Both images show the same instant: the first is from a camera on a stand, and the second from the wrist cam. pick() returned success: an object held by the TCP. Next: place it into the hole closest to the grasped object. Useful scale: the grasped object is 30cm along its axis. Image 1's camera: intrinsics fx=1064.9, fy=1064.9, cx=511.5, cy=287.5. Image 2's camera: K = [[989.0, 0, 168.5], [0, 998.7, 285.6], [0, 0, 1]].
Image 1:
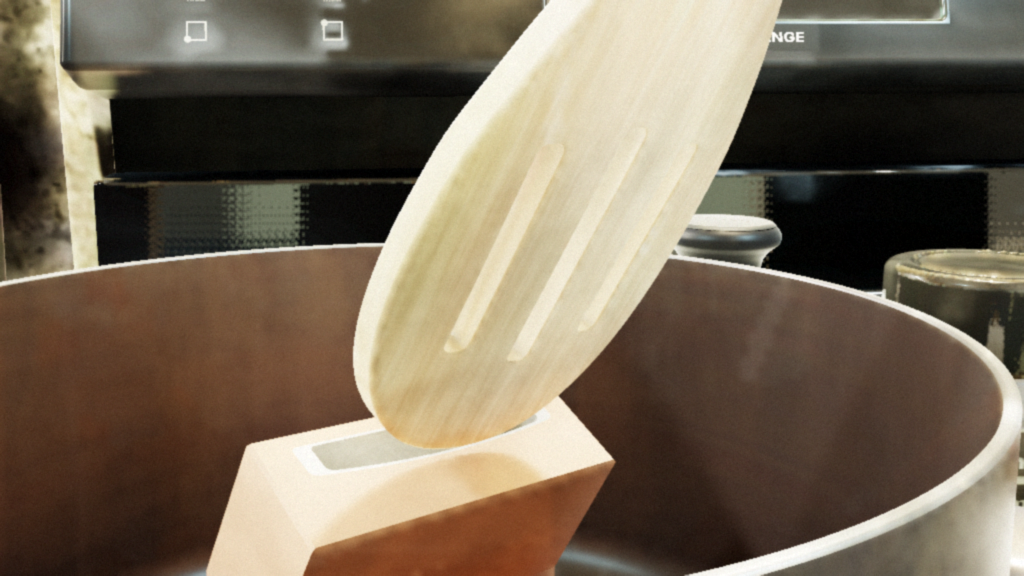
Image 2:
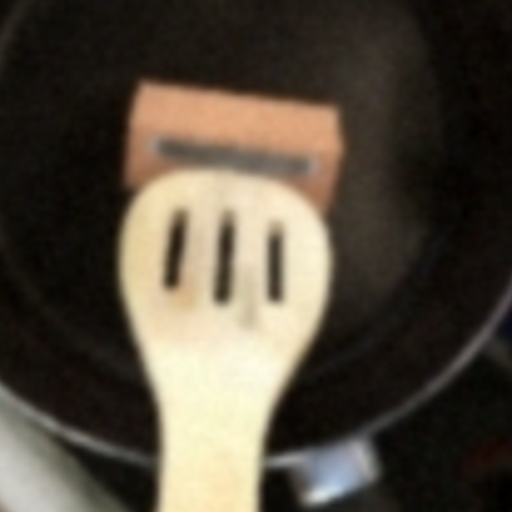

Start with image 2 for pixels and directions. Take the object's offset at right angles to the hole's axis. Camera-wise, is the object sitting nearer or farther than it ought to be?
farther
